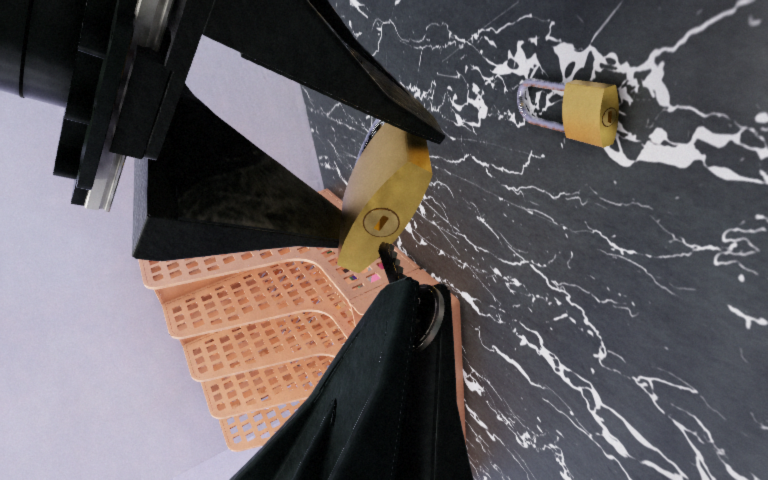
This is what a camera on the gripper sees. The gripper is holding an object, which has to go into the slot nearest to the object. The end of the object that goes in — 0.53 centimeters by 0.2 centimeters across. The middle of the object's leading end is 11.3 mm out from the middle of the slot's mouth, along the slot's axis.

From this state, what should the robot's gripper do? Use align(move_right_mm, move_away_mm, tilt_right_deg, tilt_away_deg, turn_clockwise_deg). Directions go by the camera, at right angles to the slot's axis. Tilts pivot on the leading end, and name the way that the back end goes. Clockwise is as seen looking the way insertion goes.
align(-0.3, 0.5, -12, 4, -10)

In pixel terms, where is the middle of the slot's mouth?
(381, 223)

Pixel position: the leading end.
(382, 244)

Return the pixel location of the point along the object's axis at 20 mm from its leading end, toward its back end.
(399, 287)

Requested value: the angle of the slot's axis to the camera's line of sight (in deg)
37

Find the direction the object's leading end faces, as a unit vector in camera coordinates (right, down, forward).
[-0.22, -0.56, 0.80]

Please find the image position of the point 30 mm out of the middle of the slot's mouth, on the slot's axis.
(383, 289)

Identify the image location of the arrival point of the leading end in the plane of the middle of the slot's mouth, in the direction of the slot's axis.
(382, 222)
